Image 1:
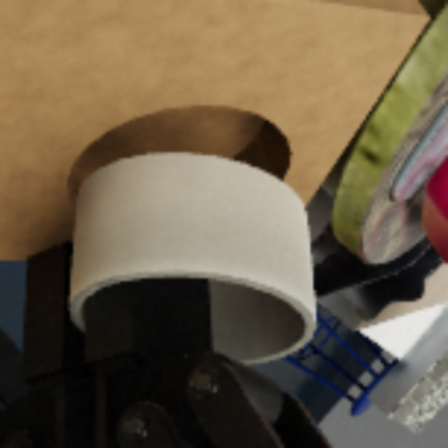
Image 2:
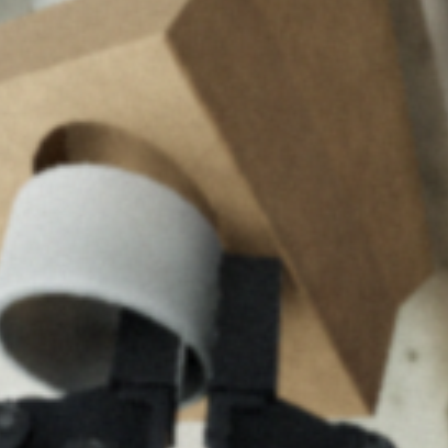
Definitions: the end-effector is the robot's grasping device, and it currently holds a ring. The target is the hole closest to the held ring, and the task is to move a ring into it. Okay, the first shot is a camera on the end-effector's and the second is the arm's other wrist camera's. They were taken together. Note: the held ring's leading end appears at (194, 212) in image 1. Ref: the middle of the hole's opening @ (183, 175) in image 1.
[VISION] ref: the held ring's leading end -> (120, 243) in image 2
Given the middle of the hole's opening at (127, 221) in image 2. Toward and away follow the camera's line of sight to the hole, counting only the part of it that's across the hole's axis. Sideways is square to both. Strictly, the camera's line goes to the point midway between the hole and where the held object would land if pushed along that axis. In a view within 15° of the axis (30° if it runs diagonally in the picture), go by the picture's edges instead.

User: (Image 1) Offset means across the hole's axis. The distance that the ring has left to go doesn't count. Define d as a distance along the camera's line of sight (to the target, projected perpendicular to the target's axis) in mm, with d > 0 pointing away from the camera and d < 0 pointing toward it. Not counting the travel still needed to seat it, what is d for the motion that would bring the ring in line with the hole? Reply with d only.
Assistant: -2
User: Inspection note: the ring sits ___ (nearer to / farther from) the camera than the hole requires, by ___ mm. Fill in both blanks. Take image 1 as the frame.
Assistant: Farther from, 2 mm
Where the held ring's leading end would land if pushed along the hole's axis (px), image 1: (183, 183)
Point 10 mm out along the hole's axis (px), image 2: (99, 270)
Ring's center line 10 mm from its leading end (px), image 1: (194, 273)
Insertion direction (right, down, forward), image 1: [-0.24, -0.74, 0.63]
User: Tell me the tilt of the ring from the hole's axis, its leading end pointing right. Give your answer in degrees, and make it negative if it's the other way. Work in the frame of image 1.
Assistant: 16
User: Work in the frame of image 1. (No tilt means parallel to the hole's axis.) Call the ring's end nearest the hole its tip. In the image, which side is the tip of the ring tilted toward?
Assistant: Right
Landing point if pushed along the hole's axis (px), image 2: (135, 216)
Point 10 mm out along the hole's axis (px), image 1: (204, 229)
